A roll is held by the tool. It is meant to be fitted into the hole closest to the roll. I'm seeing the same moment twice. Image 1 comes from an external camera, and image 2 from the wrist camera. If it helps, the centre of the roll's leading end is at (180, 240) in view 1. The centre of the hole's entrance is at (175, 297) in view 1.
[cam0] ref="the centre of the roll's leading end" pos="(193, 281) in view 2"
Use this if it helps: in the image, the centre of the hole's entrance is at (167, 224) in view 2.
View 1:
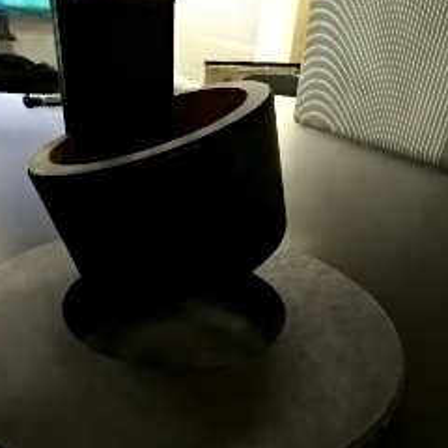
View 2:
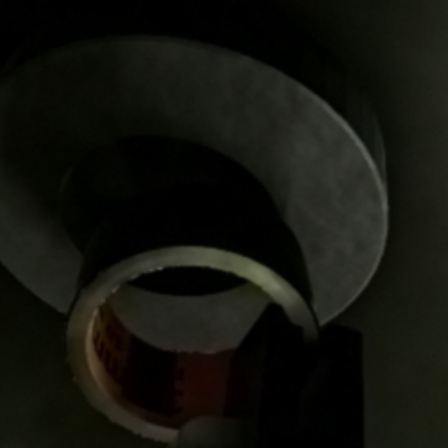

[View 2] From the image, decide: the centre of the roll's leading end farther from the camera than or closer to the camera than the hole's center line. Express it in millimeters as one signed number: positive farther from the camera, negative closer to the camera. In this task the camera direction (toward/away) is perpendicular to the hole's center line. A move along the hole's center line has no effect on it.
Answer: 5.7
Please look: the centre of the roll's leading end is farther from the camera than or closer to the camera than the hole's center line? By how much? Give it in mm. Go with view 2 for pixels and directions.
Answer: farther, 5.7 mm
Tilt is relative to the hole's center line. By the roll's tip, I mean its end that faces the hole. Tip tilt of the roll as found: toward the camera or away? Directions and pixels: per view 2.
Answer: As found, the tip is tilted 18.7° away from the camera.
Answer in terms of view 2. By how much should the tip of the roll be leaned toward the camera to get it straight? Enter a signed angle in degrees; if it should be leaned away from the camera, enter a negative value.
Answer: 18.7°
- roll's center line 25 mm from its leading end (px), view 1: (144, 125)
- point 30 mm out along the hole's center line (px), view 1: (180, 150)
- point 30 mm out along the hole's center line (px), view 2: (140, 334)
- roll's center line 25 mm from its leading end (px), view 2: (189, 351)
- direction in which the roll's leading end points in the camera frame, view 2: [-0.07, -0.24, 0.97]
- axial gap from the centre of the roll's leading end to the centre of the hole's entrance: 9.3 mm
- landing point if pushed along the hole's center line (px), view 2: (200, 250)
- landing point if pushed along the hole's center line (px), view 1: (179, 277)
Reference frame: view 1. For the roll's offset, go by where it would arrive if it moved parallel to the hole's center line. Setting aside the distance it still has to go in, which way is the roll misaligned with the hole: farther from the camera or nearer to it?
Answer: Farther
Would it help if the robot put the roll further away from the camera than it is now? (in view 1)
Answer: No
